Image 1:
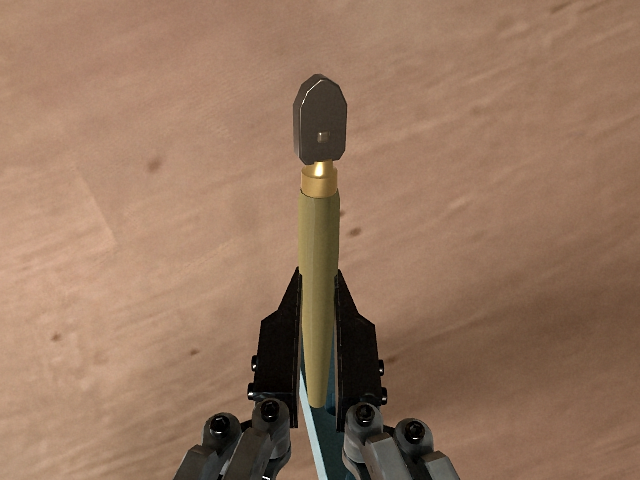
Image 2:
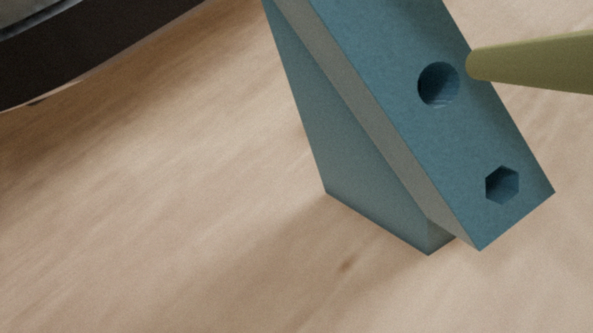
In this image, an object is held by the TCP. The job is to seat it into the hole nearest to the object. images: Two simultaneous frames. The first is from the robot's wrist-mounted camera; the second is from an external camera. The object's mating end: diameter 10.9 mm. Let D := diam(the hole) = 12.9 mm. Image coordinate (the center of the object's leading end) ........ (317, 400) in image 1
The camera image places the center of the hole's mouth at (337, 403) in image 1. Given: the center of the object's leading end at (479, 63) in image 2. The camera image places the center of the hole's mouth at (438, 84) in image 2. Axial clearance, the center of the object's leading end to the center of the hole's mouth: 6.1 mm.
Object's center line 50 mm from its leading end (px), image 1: (317, 325)
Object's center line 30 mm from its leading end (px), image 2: (572, 62)
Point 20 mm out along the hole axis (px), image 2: (481, 82)
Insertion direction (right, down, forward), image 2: [-0.14, -0.18, 0.97]
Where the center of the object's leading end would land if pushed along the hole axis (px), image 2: (467, 65)
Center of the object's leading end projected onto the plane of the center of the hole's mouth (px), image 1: (317, 407)
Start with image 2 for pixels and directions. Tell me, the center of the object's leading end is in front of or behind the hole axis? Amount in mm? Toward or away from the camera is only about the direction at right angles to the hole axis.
Behind, 8.7 mm
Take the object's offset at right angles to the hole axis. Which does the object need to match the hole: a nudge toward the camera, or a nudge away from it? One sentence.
It needs a nudge toward the camera.
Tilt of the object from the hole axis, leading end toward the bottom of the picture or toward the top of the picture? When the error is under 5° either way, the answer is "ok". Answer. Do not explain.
ok
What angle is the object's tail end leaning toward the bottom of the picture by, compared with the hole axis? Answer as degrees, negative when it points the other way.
4
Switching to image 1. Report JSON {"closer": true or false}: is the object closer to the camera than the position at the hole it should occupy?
{"closer": true}
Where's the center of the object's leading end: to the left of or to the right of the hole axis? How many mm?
Left, 9.7 mm
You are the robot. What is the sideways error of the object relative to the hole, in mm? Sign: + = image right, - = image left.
-9.7 mm
